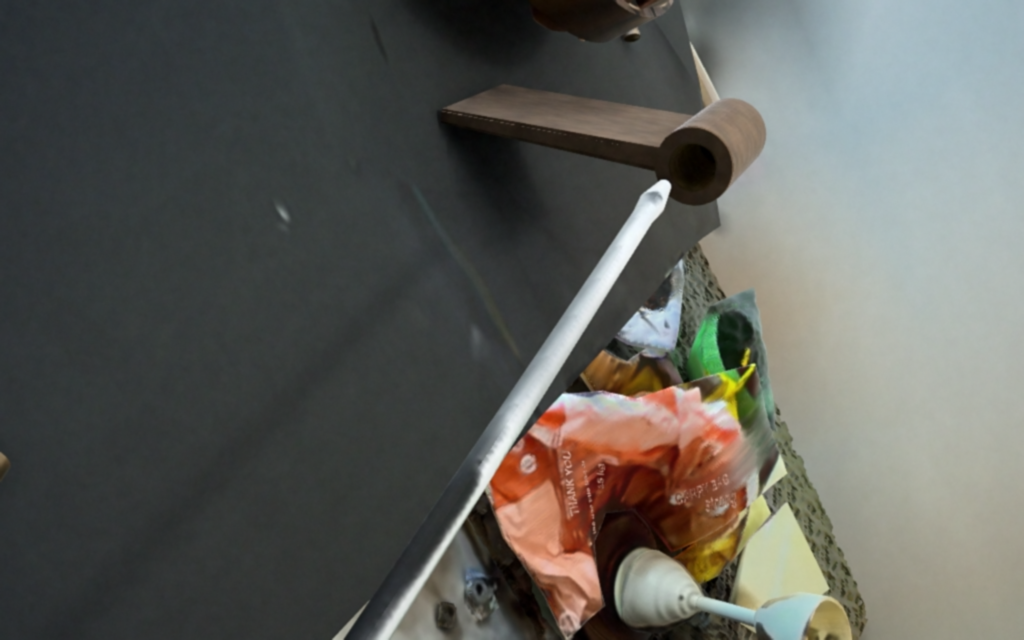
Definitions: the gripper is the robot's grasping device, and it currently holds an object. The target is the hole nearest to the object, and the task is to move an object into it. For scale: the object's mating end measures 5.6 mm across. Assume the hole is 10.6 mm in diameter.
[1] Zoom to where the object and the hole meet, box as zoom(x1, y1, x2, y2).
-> zoom(580, 90, 740, 250)
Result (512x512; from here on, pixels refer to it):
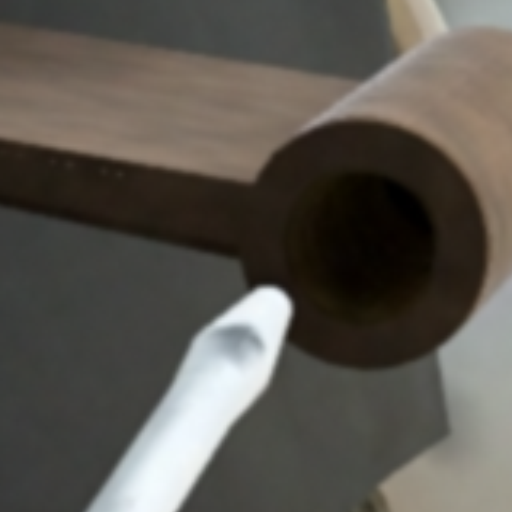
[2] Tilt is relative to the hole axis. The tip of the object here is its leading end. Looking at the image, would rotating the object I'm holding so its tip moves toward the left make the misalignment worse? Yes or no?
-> Yes
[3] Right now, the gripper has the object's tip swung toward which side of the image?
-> Left
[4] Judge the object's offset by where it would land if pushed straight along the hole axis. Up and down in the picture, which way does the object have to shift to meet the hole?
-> Up
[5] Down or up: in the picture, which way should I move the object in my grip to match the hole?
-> up
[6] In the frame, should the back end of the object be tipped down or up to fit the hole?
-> up
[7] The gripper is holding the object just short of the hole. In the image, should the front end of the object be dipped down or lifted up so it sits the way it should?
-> down
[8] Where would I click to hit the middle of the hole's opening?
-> [361, 246]
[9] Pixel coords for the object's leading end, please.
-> [268, 308]
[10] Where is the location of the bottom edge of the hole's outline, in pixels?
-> [357, 319]
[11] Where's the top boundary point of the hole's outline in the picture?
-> [365, 171]
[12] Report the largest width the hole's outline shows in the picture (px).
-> 150 px
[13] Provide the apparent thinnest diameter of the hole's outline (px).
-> 144 px
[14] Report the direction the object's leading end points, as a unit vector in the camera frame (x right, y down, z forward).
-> [0.32, -0.42, 0.85]
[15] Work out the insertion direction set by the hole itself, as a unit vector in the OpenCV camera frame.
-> [0.37, -0.32, 0.88]
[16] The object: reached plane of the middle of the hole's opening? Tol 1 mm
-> No
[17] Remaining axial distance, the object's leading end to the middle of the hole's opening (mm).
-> 16.3 mm
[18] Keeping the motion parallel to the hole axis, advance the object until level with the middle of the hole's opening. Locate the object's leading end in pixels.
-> [326, 258]
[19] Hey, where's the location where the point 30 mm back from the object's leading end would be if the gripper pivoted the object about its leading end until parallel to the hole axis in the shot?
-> [143, 416]
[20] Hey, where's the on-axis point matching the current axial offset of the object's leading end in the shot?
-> [305, 295]
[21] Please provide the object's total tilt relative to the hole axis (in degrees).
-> 6.9°
